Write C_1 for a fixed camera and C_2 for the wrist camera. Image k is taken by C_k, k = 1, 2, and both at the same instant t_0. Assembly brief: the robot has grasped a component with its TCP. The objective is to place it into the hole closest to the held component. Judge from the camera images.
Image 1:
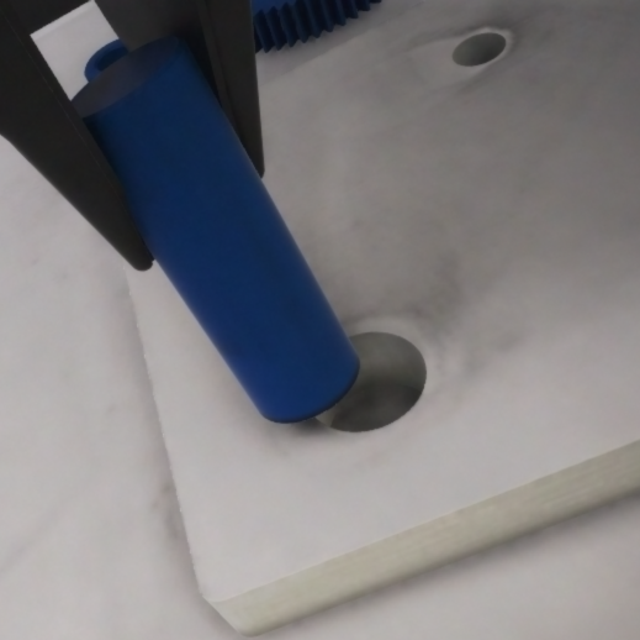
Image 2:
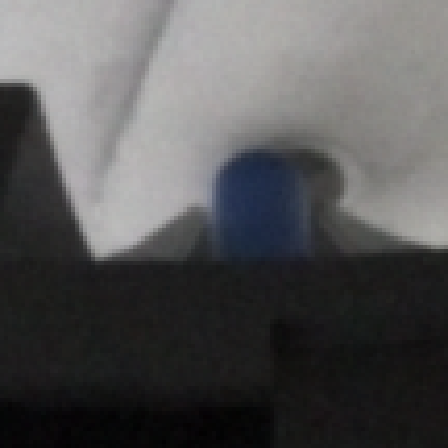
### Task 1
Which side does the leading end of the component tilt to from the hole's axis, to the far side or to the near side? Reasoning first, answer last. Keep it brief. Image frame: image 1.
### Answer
Leading end at [307, 383]
30 mm back along its center line: [204, 215]
If it were straight, that would be at [233, 234]
The difference has a component of 35.8 px to the far side
At about 5.32 px/mm, that's 35.8 / 5.32 = 6.7 mm
Its tail end leans asin(6.7 / 30) = 13° that way, so its leading end points to the near side
Answer: near side
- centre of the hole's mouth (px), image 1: [363, 379]
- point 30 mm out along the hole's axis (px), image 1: [302, 232]
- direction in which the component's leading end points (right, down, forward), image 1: [0.51, 0.67, 0.53]
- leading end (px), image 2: [258, 190]
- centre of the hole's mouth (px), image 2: [296, 187]
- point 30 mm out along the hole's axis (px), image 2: [304, 301]
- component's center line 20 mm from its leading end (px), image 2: [260, 241]
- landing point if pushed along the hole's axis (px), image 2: [258, 176]
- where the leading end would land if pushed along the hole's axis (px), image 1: [315, 399]
